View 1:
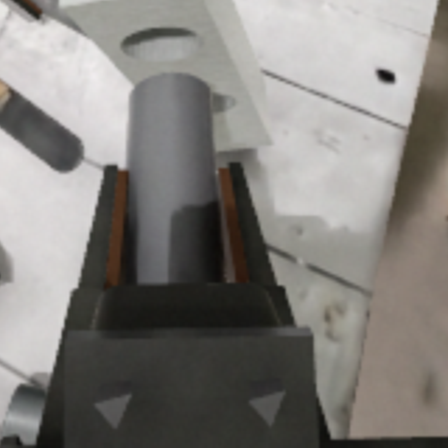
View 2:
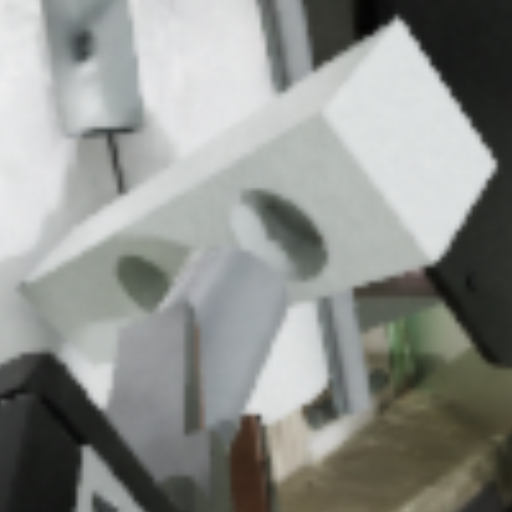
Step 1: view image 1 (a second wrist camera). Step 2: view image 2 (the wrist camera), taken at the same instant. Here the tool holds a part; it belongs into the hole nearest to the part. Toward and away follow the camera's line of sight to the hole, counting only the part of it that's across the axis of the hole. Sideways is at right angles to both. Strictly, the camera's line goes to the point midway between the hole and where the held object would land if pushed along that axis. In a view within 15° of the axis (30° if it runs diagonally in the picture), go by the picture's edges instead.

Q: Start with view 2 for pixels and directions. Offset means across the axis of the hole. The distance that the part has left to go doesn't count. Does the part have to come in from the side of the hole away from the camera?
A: Yes
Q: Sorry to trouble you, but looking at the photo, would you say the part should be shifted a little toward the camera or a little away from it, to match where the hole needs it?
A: toward
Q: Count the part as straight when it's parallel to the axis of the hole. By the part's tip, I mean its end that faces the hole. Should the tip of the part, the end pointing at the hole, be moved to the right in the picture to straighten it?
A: Yes
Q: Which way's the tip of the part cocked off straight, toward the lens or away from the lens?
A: Away
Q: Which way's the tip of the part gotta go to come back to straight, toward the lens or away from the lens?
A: Toward
